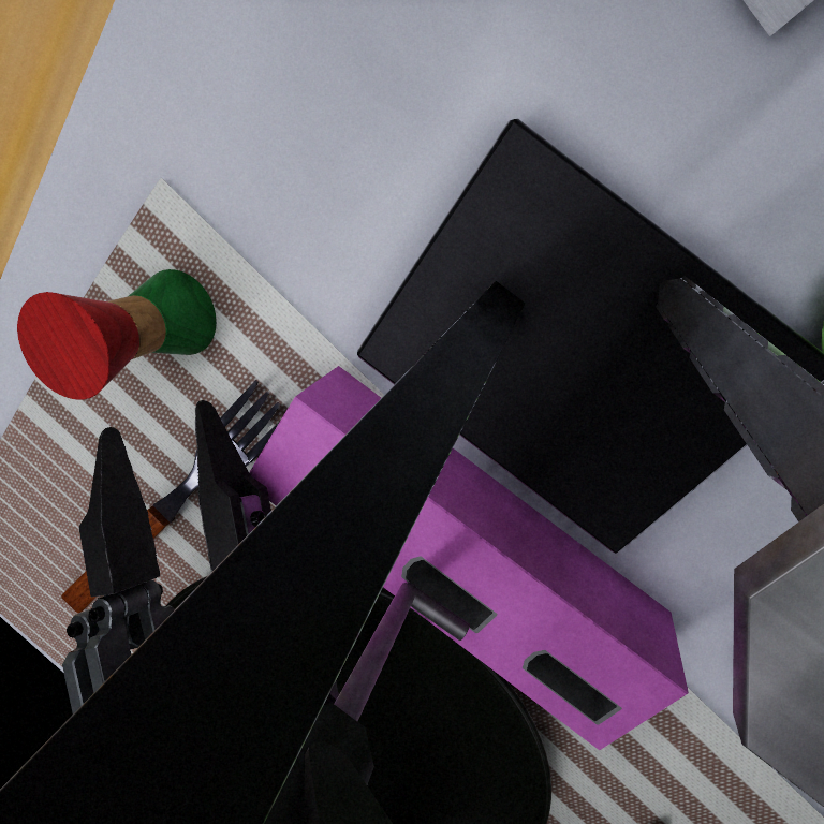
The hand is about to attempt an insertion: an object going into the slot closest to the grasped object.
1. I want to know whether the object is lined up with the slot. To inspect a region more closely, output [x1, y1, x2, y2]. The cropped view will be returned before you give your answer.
[160, 404, 580, 824]
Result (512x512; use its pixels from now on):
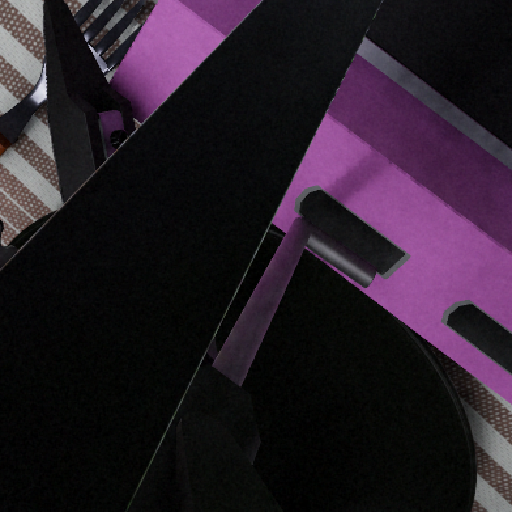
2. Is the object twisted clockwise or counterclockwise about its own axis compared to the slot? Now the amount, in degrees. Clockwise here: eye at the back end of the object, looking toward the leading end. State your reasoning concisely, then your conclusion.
Across its leading end, its midline runs from [294, 219] to [372, 274]
Matched to the slot, that would run from [297, 215] to [369, 278]
So it's rolled about 6° counterclockwise
So: Counterclockwise, 6°
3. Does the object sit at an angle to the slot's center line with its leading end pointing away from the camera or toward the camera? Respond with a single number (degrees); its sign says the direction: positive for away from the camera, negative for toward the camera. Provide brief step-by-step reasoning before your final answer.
Leading end at [333, 246]
50 mm back along its center line: [302, 333]
If it were straight, that would be at [279, 397]
The difference has a component of 55.5 px toward the camera
At about 3.18 px/mm, that's 55.5 / 3.18 = 17.5 mm
Its back end leans asin(17.5 / 50) = 20° that way, so its leading end points away from the camera
So: 20
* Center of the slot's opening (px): [349, 231]
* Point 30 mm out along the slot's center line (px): [323, 308]
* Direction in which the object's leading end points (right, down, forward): [0.17, -0.03, 0.99]
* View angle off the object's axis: 22°
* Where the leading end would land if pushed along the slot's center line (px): [337, 234]
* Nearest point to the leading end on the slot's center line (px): [345, 243]
